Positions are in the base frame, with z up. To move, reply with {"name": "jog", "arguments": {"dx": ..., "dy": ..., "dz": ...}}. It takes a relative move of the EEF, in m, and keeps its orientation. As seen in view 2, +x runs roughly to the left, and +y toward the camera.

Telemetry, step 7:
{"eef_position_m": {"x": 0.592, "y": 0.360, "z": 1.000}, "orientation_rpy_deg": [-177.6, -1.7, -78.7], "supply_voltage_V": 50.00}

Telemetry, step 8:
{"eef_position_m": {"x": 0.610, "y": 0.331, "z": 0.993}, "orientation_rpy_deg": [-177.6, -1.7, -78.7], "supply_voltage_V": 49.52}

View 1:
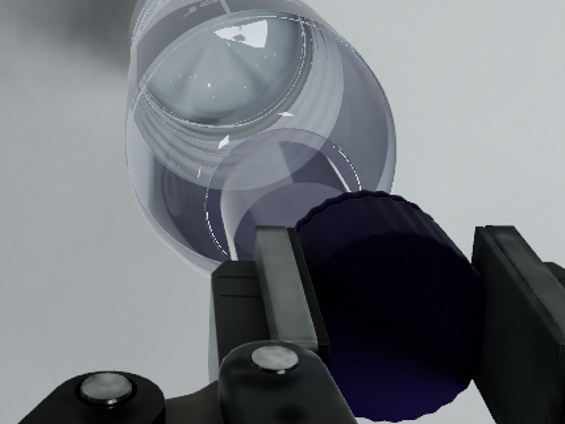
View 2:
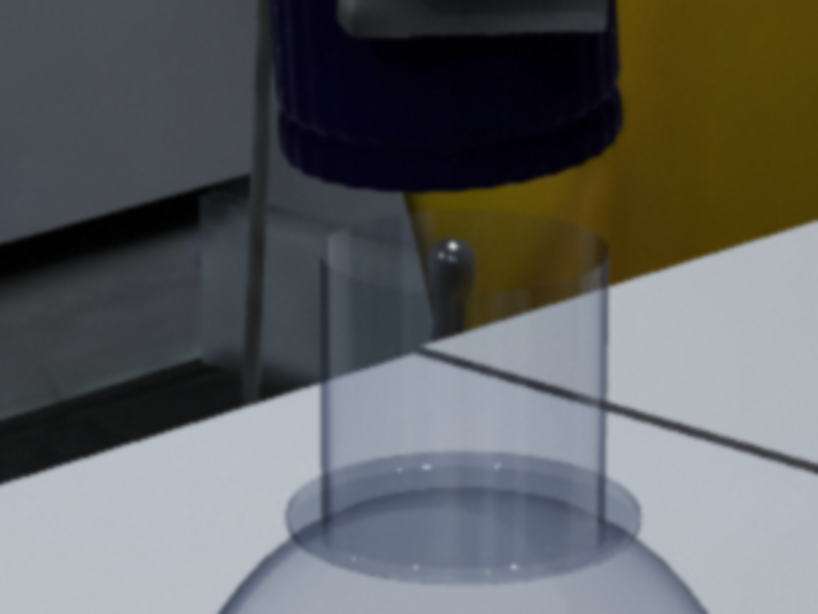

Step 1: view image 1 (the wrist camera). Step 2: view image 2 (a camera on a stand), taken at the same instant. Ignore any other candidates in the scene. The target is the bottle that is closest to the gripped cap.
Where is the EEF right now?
{"x": 0.610, "y": 0.331, "z": 0.993}
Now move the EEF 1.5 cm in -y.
{"name": "jog", "arguments": {"dx": 0.000, "dy": -0.015, "dz": 0.000}}
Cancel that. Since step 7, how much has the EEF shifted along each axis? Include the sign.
{"x": 0.018, "y": -0.029, "z": -0.007}
